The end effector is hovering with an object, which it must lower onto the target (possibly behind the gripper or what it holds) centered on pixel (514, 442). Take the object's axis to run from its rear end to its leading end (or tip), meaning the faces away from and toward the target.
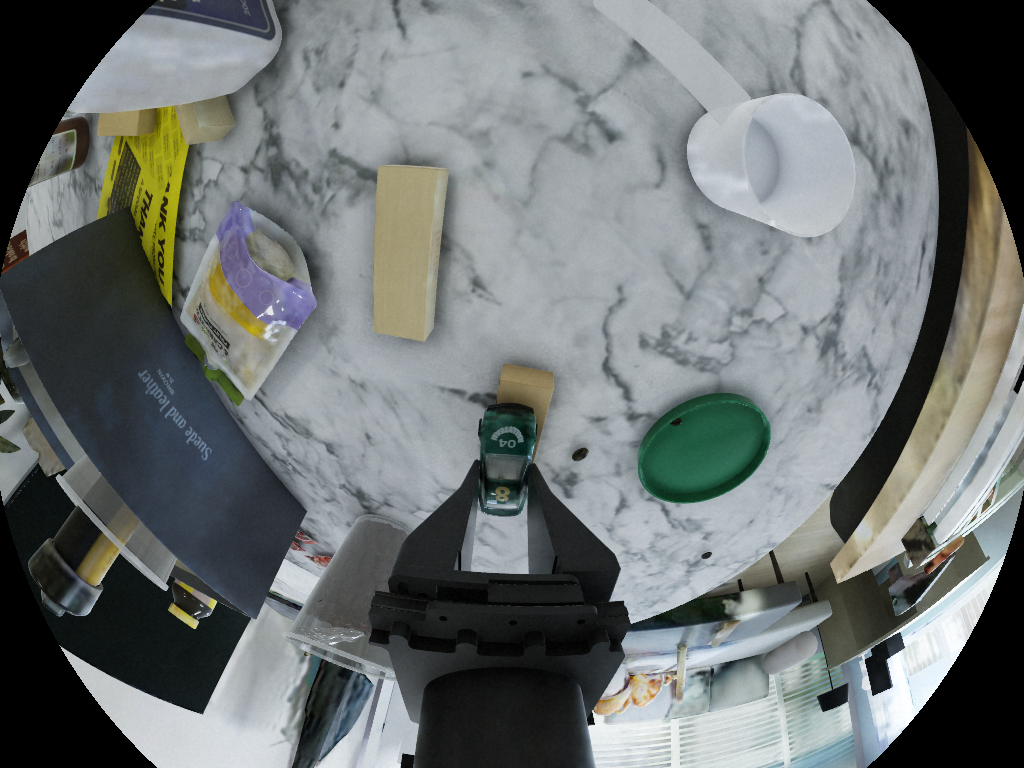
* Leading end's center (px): (505, 451)
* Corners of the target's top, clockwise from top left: (498, 378), (554, 388), (526, 490), (483, 482)
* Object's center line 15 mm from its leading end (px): (505, 472)
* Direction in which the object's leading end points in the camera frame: [-0.01, -0.54, 0.84]
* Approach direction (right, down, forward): [0.10, -0.56, 0.82]
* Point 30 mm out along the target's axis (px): (507, 487)
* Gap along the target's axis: 4 mm
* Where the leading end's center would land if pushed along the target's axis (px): (506, 446)
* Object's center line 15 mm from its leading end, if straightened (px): (501, 472)

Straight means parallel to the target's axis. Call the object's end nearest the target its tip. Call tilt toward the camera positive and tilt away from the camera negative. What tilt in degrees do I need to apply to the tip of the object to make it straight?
+3°

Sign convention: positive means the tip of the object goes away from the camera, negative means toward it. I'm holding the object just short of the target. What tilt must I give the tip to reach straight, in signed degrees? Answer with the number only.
-3

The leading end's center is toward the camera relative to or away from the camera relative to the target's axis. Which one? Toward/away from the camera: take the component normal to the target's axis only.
Away

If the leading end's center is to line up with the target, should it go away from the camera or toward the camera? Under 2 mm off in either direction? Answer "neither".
Toward

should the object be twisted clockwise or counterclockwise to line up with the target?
clockwise

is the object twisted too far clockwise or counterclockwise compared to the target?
counterclockwise

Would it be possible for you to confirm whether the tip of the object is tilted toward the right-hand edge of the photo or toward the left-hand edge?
It is tilted toward the left-hand edge.

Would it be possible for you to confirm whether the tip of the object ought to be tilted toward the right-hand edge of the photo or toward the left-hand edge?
It ought to be tilted toward the right-hand edge.

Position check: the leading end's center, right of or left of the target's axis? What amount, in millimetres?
Left, 4 mm

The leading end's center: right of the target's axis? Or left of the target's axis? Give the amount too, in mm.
Left, 4 mm
